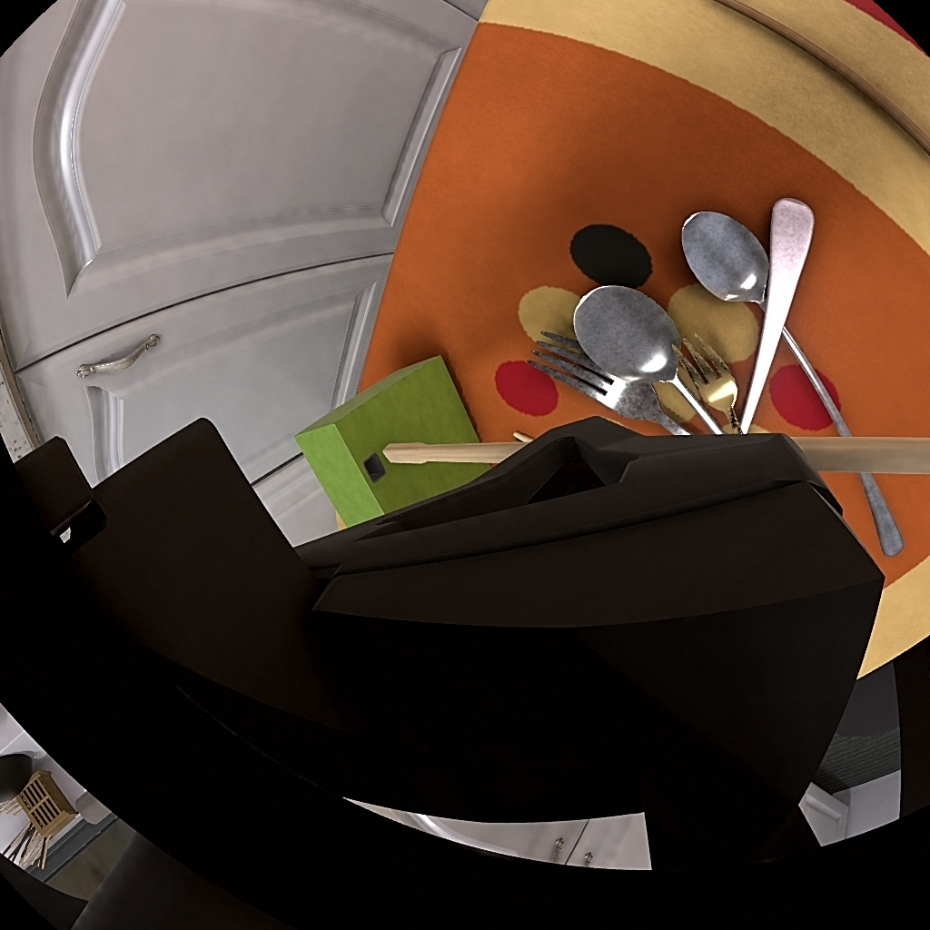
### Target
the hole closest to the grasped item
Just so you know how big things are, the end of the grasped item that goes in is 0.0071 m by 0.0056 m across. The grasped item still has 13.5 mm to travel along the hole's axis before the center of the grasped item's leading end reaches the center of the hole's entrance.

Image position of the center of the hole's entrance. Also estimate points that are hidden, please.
(374, 467)
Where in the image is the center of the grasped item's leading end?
(389, 453)
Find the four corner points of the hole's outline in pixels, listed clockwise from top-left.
(363, 463), (375, 453), (385, 472), (373, 482)
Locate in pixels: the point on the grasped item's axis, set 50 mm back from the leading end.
(456, 452)
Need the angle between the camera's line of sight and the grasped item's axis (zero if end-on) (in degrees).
26.1°
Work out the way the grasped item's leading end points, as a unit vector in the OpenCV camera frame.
[-0.59, -0.02, 0.81]
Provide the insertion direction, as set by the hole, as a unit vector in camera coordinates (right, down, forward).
[-0.77, 0.10, 0.63]
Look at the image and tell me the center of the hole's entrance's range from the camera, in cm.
19.6 cm
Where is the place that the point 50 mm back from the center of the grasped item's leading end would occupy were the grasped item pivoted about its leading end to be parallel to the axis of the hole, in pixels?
(482, 437)
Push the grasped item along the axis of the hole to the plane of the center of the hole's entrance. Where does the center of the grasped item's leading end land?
(370, 456)
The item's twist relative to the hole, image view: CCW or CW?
CCW
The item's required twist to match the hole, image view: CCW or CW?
CW
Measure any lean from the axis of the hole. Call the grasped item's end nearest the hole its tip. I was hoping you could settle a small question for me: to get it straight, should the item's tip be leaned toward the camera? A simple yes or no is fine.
Yes
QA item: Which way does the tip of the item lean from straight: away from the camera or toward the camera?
The tip leans 15.4° away from the camera.
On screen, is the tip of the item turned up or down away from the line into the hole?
up
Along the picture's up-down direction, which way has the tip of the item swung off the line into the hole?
Upward
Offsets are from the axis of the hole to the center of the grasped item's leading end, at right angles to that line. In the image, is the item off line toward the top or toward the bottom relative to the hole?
Toward the top
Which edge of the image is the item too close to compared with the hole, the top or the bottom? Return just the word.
top
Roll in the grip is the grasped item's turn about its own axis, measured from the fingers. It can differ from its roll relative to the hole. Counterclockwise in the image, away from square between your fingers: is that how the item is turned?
Yes
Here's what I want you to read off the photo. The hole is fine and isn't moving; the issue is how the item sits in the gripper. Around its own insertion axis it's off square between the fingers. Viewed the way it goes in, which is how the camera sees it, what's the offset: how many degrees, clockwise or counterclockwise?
9.3 degrees counterclockwise
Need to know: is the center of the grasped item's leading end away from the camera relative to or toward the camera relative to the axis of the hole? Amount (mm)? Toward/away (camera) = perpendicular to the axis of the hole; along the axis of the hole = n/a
Toward, 1.3 mm
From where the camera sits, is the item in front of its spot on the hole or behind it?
in front
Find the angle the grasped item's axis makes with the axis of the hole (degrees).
16.1°
